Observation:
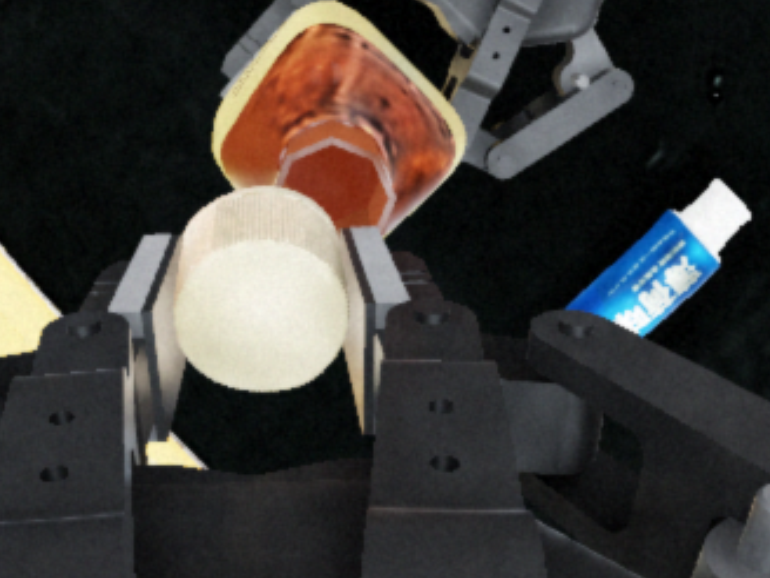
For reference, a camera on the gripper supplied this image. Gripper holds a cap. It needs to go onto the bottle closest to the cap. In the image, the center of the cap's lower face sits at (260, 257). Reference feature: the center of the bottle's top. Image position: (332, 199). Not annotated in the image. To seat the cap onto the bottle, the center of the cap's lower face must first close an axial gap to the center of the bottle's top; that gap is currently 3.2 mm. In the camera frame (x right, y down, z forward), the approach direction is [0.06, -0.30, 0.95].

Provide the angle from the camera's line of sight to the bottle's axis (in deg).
15 degrees
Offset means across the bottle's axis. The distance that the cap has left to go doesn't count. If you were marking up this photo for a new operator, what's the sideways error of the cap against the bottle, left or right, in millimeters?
Left, 12 mm
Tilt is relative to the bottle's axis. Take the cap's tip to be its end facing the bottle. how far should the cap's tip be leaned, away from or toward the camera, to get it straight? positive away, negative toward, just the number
+4°
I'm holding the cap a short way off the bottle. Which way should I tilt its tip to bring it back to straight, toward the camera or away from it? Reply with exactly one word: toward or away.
away
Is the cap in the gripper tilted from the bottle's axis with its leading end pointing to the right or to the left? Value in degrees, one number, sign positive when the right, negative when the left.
-6
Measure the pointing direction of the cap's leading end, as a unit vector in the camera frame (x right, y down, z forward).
[-0.03, -0.38, 0.93]
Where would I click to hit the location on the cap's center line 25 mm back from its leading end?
(260, 320)
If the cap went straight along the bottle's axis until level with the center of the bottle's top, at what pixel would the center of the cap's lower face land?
(262, 251)
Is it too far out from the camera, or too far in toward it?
Too far out from the camera, 13 mm.
